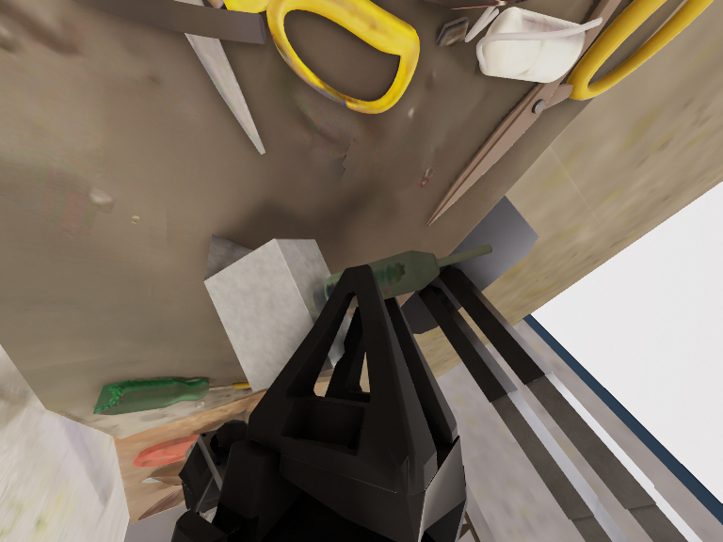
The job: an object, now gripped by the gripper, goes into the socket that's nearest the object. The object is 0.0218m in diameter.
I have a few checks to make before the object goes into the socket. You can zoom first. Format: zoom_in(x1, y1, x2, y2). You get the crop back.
zoom_in(260, 150, 470, 360)
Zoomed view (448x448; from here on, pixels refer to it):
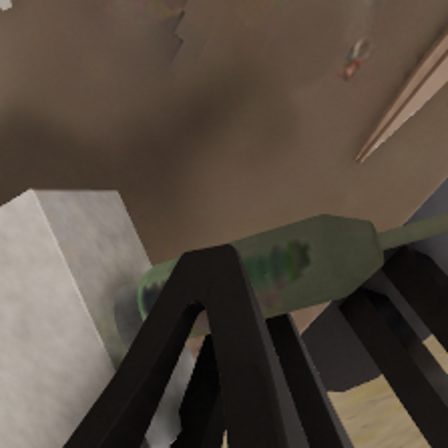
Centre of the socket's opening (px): (142, 324)
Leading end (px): (159, 305)
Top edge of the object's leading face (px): (148, 269)
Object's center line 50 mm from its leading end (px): (336, 254)
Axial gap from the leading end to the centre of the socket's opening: 5.3 mm
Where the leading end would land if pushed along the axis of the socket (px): (143, 312)
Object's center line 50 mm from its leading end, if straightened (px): (330, 230)

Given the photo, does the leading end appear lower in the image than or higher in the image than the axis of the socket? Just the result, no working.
Higher

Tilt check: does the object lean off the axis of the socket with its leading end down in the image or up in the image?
Up

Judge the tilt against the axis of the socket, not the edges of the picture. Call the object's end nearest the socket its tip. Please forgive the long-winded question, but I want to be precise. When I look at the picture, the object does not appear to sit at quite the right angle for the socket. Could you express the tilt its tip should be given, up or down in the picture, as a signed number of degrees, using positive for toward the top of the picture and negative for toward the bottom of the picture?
-6°

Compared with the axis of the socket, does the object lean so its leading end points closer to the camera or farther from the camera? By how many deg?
Farther, 5 degrees

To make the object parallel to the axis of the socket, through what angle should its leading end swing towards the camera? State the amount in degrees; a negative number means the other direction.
5
